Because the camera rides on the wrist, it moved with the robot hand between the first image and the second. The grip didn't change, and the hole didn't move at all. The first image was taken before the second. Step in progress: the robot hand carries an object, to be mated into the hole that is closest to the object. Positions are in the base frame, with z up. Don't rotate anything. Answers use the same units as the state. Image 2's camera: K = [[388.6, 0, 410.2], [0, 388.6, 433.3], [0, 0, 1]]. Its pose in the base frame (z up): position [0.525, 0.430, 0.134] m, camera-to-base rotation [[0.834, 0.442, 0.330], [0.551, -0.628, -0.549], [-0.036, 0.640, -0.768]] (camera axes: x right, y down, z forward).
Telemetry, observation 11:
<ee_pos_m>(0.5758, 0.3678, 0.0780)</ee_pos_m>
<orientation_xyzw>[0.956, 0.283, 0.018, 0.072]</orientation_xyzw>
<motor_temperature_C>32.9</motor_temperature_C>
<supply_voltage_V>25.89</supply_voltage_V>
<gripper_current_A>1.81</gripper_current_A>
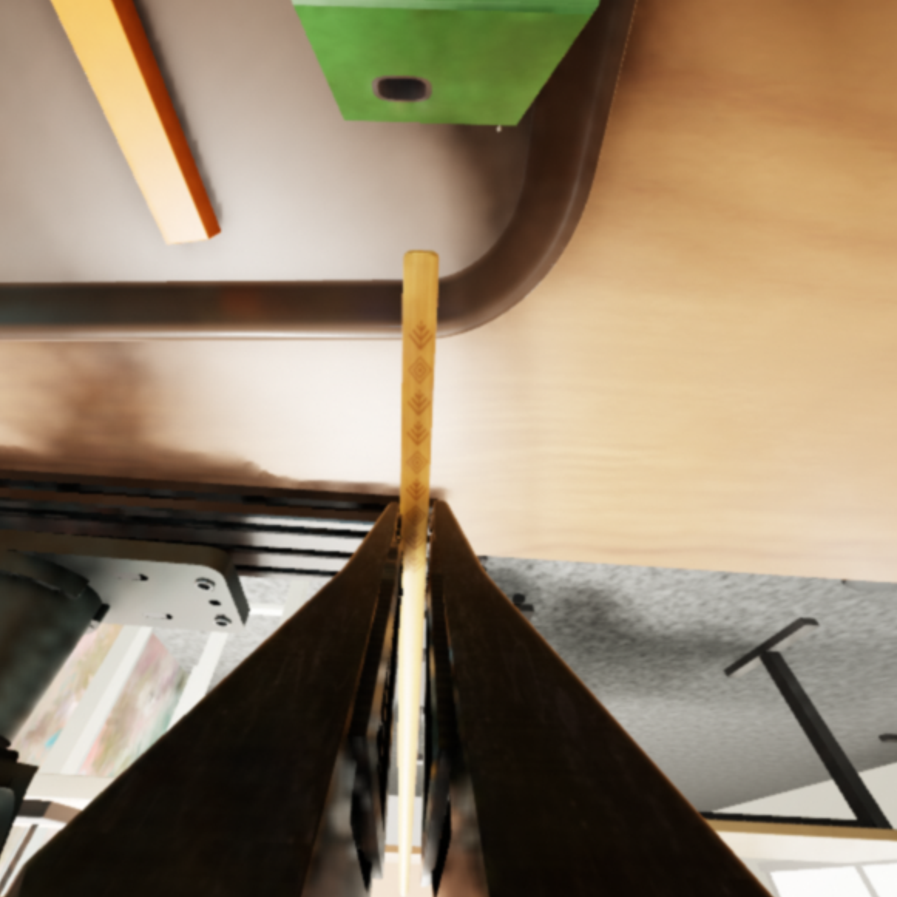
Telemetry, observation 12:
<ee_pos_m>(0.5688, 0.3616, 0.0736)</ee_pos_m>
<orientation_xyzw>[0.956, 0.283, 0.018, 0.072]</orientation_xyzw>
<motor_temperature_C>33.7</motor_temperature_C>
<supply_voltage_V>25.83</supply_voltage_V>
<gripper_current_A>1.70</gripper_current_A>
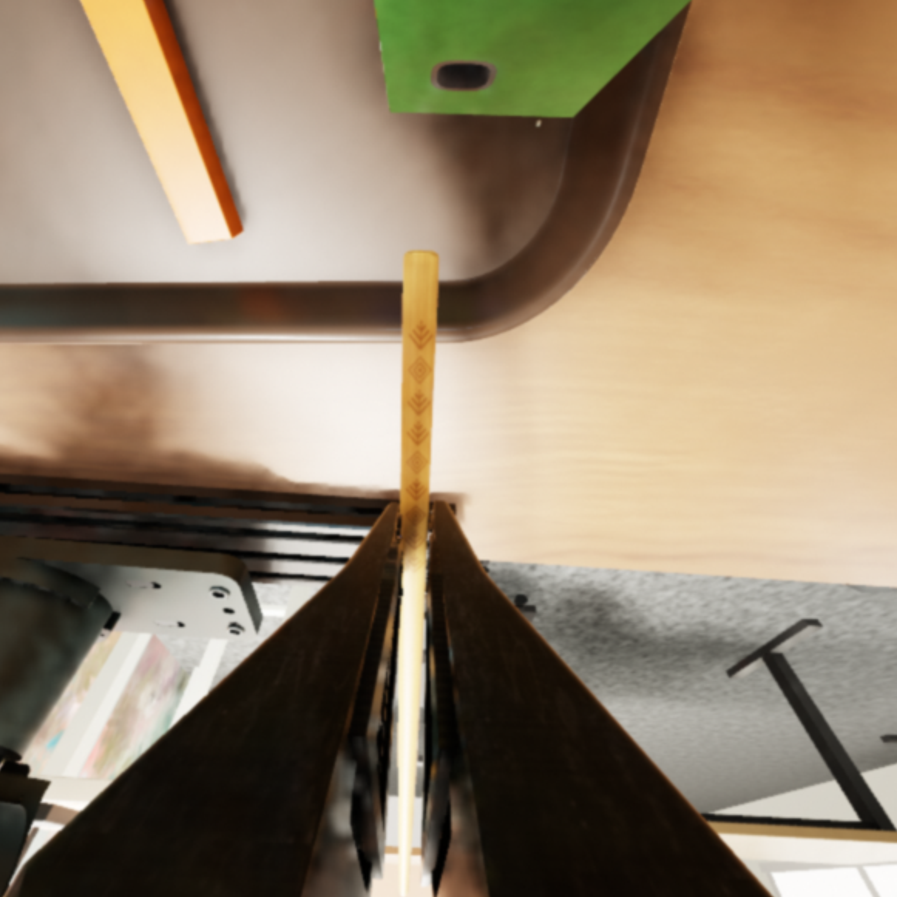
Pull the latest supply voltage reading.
25.83 V

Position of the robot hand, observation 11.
(0.5758, 0.3678, 0.0780)
